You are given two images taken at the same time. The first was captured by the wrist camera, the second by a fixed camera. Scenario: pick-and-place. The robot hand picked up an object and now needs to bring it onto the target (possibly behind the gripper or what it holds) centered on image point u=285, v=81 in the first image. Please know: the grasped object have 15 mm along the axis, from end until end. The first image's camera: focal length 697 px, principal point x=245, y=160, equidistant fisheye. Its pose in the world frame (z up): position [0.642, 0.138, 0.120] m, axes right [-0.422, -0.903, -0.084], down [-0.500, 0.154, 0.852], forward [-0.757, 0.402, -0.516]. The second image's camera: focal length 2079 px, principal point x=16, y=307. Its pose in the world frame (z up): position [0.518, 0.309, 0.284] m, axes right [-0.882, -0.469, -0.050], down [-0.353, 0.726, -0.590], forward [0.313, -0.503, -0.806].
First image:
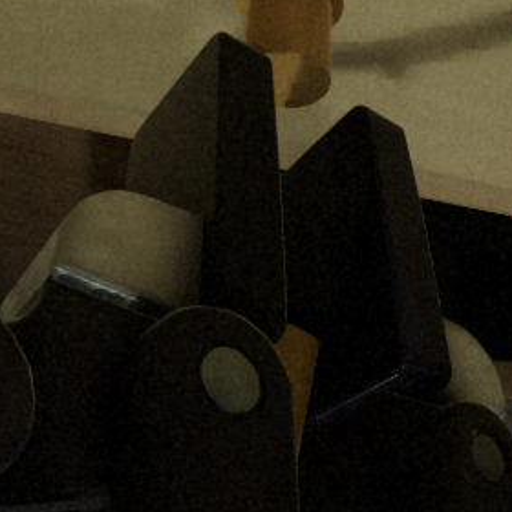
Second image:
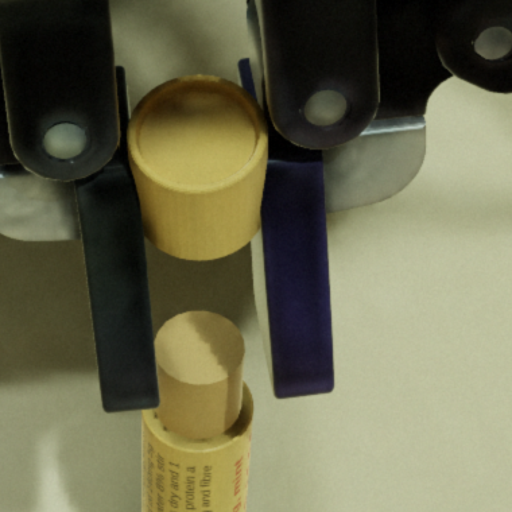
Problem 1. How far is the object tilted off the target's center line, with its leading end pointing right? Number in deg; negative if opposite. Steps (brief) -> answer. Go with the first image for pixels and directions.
Leading end at x=248, y=328
10 mm back along its center line: x=229, y=419
If it were straight, that would be at x=240, y=420
The difference has a component of 11.9 px left
At about 9.8 px/mm, that's 11.9 / 9.8 = 1.2 mm
Its rear end leans asin(1.2 / 10) = 7° that way, so its leading end points right
Final answer: +7

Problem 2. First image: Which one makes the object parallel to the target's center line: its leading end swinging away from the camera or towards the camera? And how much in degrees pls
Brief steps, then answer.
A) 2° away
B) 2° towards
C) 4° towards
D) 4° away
Leading end at x=248, y=328
10 mm back along its center line: x=229, y=419
If it were straight, that would be at x=240, y=420
The difference has a component of 1.2 px away from the camera
At about 1.64 px/mm, that's 1.2 / 1.64 = 0.7 mm
Its rear end leans asin(0.7 / 10) = 4° that way, so its leading end points towards the camera
Final answer: D

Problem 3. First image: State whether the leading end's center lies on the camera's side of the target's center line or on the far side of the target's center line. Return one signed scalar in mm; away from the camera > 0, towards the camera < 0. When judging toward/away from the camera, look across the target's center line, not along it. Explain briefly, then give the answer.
The first image: leading end at x=248, y=328, target at x=285, y=81
The second image: leading end at x=200, y=204, target at x=199, y=347
Let g be the gap along the axis, d the offset away from the first image's camera, and s the offset to the right in the first image
s ≈ -2.0 mm
In the first image it looks 26.1 mm out along the axis: 0.79 g + 0.61 d + 0.01 s = 26.1
In the second image it looks 16.4 mm out along the axis: 0.57 g - 0.62 d + 0.54 s = 16.4
Solving: g = 32.1 mm, d = 1.3 mm
Final answer: +1.3

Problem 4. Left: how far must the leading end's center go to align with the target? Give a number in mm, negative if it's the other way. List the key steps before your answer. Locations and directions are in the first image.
Leading end at x=248, y=328, target at x=285, y=81
Gap along the axis ≈ 32.0 mm
Pushed straight on, it lands at x=269, y=87
Its miss has a component of 15.4 px left
Scale that way ≈ 7.84 px/mm
Offset = 15.4 / 7.84 = 2.0 mm
Final answer: -2.0
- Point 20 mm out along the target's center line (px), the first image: x=275, y=223
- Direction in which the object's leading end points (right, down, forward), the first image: [0.20, -0.87, 0.44]
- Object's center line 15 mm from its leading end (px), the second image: x=197, y=132
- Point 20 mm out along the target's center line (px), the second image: x=202, y=251
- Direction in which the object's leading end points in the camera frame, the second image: [0.10, 0.47, 0.87]
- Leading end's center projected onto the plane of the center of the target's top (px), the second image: x=194, y=362

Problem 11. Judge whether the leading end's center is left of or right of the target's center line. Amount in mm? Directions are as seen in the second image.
Left, 0.5 mm
